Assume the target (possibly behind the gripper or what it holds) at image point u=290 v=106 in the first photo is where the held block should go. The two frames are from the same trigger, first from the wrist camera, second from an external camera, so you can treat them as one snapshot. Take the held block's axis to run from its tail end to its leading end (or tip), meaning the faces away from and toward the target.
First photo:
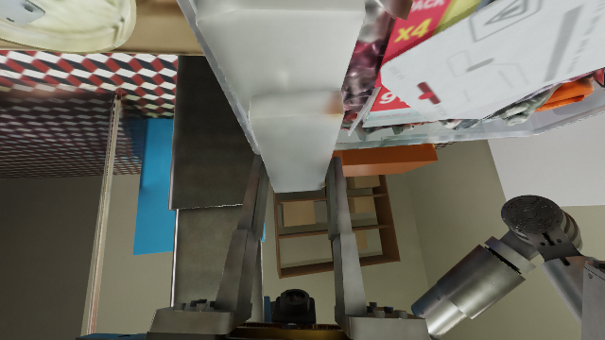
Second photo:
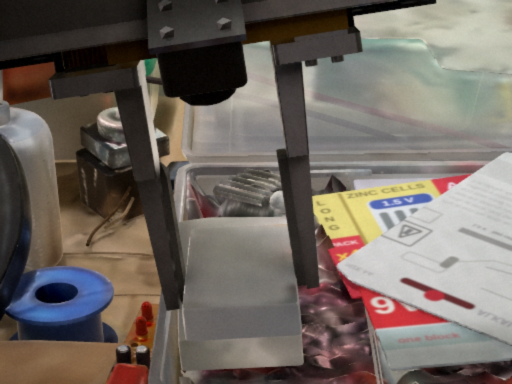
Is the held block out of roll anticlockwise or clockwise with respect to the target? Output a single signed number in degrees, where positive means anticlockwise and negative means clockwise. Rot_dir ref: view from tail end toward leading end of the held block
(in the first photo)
-1

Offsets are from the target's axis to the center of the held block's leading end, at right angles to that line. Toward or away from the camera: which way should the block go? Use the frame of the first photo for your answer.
Toward the camera

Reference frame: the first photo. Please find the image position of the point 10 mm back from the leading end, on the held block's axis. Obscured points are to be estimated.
(298, 165)

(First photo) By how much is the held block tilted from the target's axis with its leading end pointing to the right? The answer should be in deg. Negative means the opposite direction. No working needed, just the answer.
1

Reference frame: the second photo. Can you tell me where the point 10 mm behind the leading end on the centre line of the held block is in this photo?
(241, 263)

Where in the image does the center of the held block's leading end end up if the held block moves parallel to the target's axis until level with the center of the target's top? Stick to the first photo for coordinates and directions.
(296, 134)

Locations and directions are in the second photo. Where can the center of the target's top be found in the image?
(235, 272)

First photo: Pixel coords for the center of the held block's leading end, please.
(297, 150)

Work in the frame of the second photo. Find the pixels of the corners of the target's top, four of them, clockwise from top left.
(176, 218), (288, 212), (304, 335), (174, 341)

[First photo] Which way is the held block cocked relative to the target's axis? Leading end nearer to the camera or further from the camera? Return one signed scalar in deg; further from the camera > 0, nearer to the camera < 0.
12

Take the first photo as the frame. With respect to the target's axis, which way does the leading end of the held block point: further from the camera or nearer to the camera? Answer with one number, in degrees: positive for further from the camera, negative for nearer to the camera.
12

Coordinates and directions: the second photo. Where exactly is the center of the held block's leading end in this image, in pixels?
(243, 292)

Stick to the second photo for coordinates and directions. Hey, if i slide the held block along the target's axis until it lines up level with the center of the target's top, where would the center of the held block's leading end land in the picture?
(244, 317)

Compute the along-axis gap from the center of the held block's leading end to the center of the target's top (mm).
9.7

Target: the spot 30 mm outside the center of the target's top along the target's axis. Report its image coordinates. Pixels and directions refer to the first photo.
(295, 174)

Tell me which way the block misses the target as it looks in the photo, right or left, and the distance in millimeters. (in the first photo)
Right, 1.9 millimeters

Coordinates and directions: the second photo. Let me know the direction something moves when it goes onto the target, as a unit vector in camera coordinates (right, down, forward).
[0.03, 0.89, 0.46]

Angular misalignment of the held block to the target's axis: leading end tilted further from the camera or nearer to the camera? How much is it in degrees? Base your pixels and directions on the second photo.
12 deg nearer

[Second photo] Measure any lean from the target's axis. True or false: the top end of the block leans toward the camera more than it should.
False

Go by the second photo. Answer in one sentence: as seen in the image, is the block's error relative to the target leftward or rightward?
Its error is rightward.

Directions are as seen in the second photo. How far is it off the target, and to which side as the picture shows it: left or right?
2.3 mm to the right

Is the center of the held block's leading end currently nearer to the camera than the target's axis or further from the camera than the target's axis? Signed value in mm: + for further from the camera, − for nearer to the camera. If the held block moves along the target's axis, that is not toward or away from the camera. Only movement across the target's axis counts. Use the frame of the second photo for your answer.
-30.1

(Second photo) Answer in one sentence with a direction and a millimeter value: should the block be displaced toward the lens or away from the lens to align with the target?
It should be displaced 30.1 mm away from the lens.
